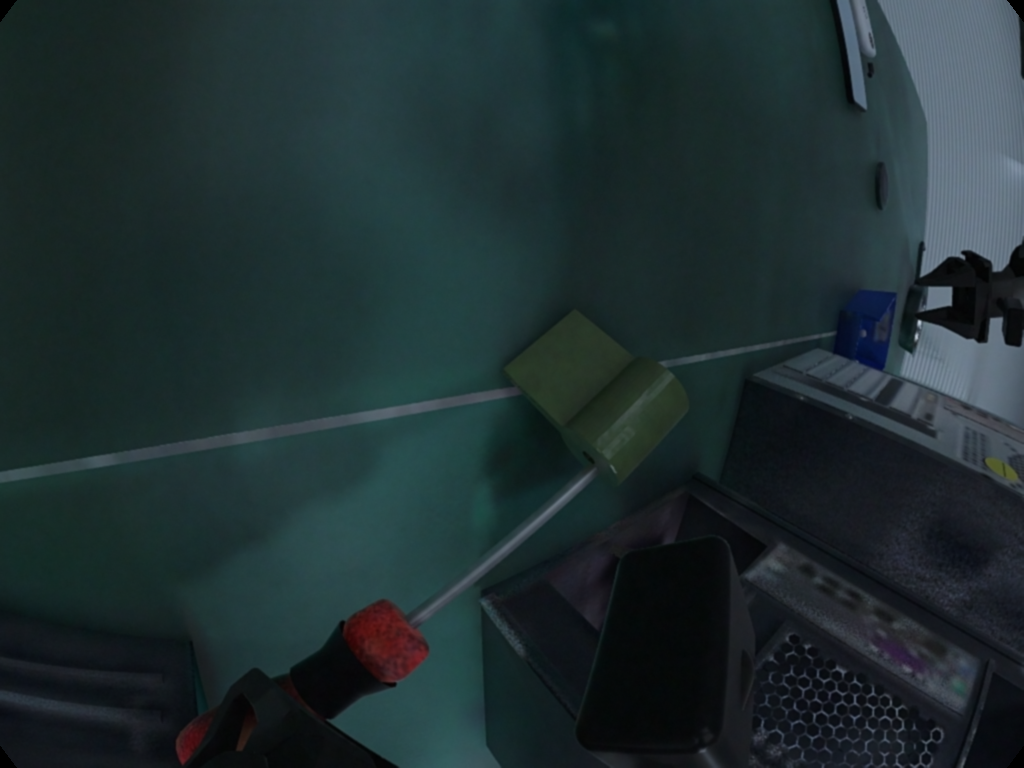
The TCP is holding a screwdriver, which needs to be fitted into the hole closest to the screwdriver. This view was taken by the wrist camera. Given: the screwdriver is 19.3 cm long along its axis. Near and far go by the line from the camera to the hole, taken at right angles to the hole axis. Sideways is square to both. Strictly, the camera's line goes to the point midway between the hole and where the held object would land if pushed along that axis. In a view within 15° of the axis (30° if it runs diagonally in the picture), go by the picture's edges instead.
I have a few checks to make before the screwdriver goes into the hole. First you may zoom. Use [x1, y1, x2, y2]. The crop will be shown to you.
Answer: [540, 430, 650, 540]
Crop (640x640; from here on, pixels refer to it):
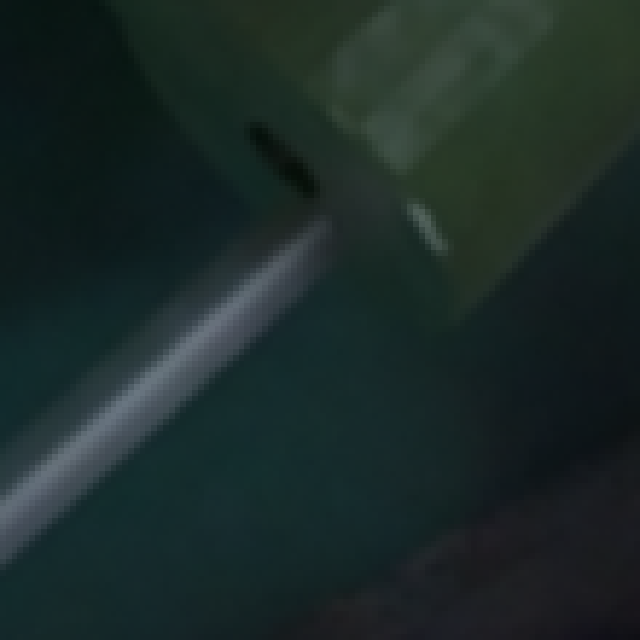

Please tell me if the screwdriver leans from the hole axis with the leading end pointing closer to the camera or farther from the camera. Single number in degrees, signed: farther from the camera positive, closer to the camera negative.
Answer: 11

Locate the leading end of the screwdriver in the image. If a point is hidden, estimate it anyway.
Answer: [315, 224]

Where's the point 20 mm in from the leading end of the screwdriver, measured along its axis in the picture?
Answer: [101, 420]

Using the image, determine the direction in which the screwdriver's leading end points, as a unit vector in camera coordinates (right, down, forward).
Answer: [0.74, -0.54, 0.40]

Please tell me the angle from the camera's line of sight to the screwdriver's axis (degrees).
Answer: 65°

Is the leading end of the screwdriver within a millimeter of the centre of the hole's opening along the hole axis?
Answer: yes

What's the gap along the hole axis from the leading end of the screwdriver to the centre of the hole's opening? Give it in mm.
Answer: 1.0 mm

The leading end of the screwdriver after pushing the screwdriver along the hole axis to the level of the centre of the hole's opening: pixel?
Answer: [326, 213]
